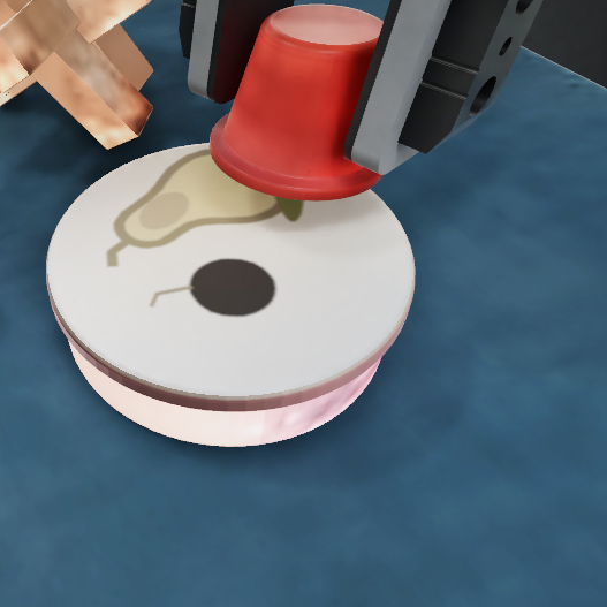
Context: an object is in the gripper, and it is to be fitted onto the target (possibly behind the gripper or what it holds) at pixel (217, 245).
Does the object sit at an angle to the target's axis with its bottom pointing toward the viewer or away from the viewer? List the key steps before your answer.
Bottom at [294, 153]
20 mm back along its center line: [318, 59]
If it were straight, that would be at [304, 65]
The difference has a component of 7.1 px away from the viewer
At about 2.95 px/mm, that's 7.1 / 2.95 = 2.4 mm
Its top leans asin(2.4 / 20) = 7° that way, so its bottom points toward the viewer
So: toward
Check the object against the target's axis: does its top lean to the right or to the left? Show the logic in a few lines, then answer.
Bottom at [294, 153]
20 mm back along its center line: [318, 59]
If it were straight, that would be at [304, 65]
The difference has a component of 13.5 px to the right
At about 5.94 px/mm, that's 13.5 / 5.94 = 2.3 mm
Its top leans asin(2.3 / 20) = 7° that way, so its bottom points to the left
So: right
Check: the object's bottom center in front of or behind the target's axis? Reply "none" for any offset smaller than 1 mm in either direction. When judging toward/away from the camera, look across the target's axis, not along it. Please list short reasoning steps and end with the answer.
Bottom at [294, 153], target at [217, 245]
Gap along the axis ≈ 10.5 mm
Pushed straight on, it lands at [289, 192]
Its miss has a component of 57.0 px away from the viewer
Scale that way ≈ 3.28 px/mm
Offset = 57.0 / 3.28 = 17.4 mm
So: behind
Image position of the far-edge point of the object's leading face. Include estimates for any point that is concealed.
[293, 113]
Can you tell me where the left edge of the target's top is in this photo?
[50, 236]
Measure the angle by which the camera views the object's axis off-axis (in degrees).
60
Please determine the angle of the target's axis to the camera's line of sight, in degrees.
45
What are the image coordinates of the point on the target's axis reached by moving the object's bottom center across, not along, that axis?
[218, 207]
